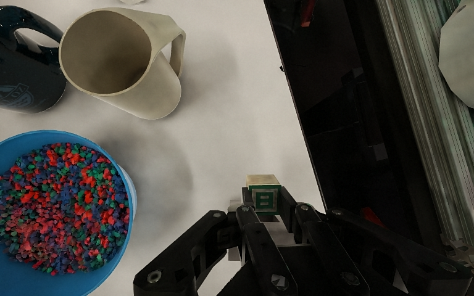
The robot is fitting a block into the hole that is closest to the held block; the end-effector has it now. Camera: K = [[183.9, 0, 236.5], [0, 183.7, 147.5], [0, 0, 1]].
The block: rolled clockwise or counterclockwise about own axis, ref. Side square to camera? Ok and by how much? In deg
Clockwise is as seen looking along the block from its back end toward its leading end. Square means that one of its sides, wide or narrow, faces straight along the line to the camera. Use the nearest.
Counterclockwise, 10 degrees
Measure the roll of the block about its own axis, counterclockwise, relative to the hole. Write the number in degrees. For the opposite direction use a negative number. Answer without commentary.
1
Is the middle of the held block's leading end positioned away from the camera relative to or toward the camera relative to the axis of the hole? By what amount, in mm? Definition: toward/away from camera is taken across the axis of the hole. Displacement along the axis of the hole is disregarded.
Hard to tell from this view: probably between 13.0 mm toward and 1.0 mm away. I'd look again from closer, or from another side.
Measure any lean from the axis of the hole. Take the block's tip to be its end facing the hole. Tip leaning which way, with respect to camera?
Away from the camera.
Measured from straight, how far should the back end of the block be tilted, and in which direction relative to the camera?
15°, away from the camera
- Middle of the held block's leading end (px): (261, 207)
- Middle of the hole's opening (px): (261, 216)
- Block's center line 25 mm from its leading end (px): (262, 182)
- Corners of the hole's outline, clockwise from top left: (245, 212), (272, 212), (280, 222), (247, 221)
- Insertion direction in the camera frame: [-0.03, 1.00, -0.06]
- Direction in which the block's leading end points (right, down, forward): [0.00, 0.98, 0.20]
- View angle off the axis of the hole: 74 degrees
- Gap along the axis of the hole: 11.0 mm
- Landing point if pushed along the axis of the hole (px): (261, 219)
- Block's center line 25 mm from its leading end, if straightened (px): (262, 180)
